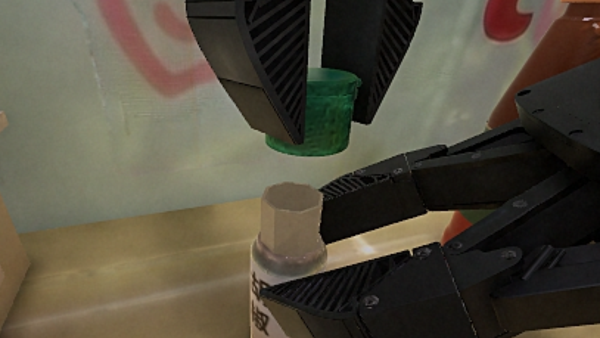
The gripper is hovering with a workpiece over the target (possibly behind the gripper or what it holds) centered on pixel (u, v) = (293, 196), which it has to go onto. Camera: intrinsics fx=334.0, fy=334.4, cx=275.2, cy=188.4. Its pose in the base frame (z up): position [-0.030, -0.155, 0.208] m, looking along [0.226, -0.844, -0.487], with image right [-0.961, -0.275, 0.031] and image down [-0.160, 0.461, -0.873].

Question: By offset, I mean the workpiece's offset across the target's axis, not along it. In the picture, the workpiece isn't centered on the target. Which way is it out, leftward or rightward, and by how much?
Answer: Rightward, 3.9 mm
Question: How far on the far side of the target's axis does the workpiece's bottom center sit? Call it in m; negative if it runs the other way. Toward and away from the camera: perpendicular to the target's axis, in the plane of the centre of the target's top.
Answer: 0.0006
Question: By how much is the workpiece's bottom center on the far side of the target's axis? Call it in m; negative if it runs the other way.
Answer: 0.0006
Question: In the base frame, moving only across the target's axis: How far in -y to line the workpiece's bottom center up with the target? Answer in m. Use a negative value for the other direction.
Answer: -0.0013
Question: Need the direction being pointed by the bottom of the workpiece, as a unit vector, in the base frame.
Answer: [-0.02, 0.02, -1.00]
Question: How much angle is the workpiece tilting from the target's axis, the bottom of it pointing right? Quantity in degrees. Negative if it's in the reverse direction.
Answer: 1.0
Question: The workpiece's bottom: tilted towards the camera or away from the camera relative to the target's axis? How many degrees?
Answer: Towards, 1.1°
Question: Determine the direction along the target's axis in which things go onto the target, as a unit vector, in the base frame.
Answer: [0.00, 0.00, -1.00]
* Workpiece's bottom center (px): (306, 141)
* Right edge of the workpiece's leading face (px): (348, 143)
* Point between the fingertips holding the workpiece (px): (311, 125)
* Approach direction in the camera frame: [-0.03, 0.87, 0.49]
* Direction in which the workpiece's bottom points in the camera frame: [-0.02, 0.88, 0.47]
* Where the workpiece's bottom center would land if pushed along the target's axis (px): (301, 196)
